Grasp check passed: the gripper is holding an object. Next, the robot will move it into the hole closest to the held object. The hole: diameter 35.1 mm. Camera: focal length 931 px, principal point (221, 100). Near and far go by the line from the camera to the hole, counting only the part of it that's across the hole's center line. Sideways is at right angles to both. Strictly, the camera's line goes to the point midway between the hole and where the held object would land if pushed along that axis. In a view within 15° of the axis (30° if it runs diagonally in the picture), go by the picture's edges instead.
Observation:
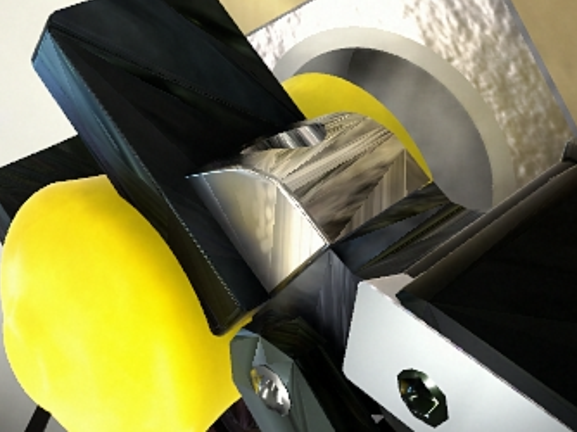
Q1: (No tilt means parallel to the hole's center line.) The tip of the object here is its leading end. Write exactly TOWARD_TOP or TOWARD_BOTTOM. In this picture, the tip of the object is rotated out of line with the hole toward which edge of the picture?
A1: TOWARD_BOTTOM
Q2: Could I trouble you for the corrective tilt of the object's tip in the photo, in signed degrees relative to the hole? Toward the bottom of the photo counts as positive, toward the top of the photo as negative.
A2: -8°
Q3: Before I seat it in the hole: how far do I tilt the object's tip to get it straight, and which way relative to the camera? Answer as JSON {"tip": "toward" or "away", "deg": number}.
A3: {"tip": "away", "deg": 8}
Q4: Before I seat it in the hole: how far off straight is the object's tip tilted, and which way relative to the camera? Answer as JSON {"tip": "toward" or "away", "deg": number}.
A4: {"tip": "toward", "deg": 8}
